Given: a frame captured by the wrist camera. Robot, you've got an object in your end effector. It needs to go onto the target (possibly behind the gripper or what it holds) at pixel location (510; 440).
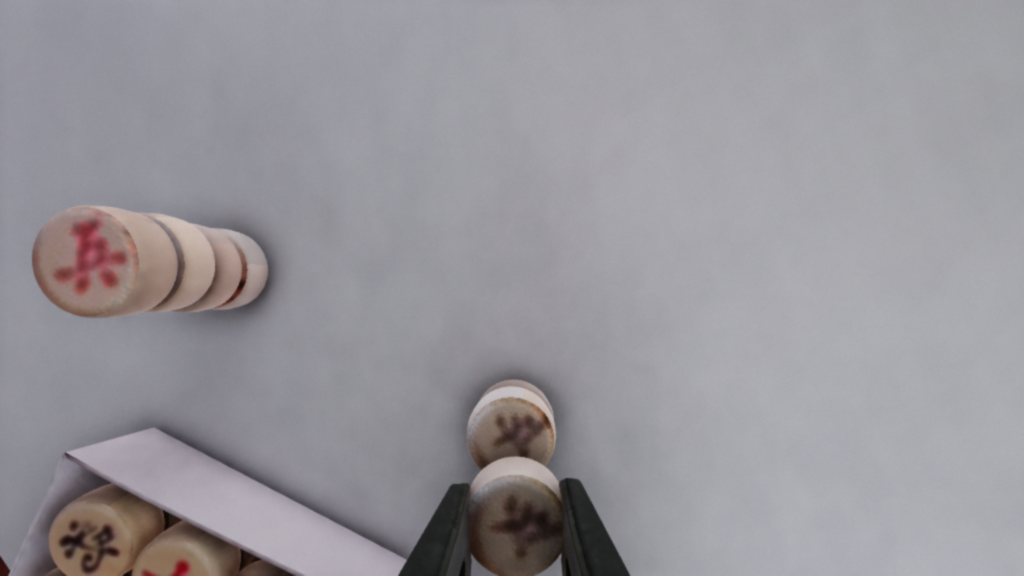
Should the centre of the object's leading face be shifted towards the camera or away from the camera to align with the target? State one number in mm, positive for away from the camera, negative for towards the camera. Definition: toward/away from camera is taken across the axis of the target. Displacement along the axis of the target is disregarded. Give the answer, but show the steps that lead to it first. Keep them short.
Leading end at (515, 502), target at (510, 440)
Gap along the axis ≈ 7.0 mm
Pushed straight on, it lands at (515, 486)
Its miss has a component of 45.3 px away from the camera
Scale that way ≈ 3.36 px/mm
Offset = 45.3 / 3.36 = 13.5 mm
Final answer: -13.5

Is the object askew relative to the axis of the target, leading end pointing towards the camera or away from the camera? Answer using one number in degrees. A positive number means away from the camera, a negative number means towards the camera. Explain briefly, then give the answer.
If it were straight, the object would be seen about 35° from end-on
It's seen about 32° from end-on
Its tail end leans 35 - 32 = 3° towards the camera, so its leading end points away from the camera
Final answer: 3
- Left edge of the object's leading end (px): (467, 501)
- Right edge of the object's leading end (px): (564, 504)
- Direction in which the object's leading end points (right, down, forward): [0.02, 0.01, 1.00]
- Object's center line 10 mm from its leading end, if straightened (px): (515, 530)
